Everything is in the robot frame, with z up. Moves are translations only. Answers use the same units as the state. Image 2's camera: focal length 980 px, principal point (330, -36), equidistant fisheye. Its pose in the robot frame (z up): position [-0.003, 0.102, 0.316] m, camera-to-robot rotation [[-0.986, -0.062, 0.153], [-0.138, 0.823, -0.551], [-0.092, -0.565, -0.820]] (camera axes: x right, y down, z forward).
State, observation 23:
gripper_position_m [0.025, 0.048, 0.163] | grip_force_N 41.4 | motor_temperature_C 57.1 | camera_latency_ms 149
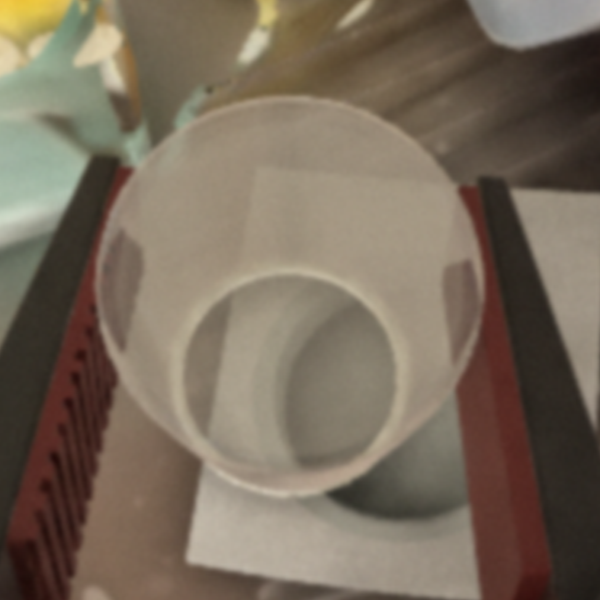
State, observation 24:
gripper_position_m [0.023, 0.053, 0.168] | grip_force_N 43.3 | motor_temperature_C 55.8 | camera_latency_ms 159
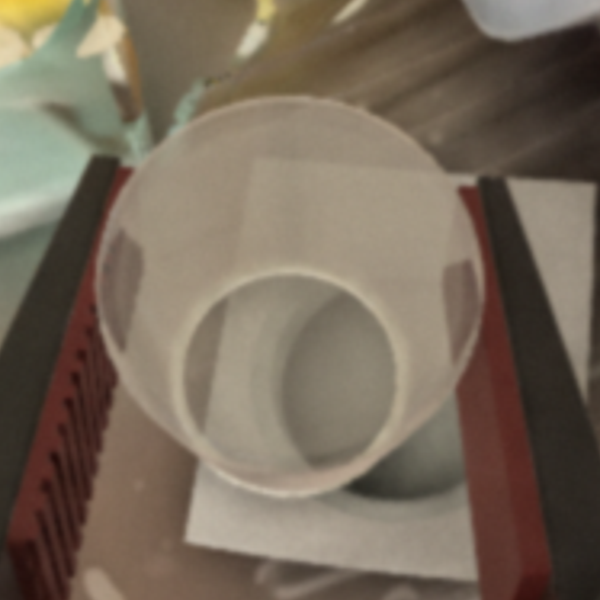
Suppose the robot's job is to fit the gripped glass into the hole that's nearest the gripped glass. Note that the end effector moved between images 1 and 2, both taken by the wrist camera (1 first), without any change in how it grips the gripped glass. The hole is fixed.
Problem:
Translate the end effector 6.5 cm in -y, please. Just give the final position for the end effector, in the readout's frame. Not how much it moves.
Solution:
[0.023, -0.012, 0.168]
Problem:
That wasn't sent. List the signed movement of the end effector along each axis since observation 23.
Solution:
[-0.002, 0.005, 0.005]
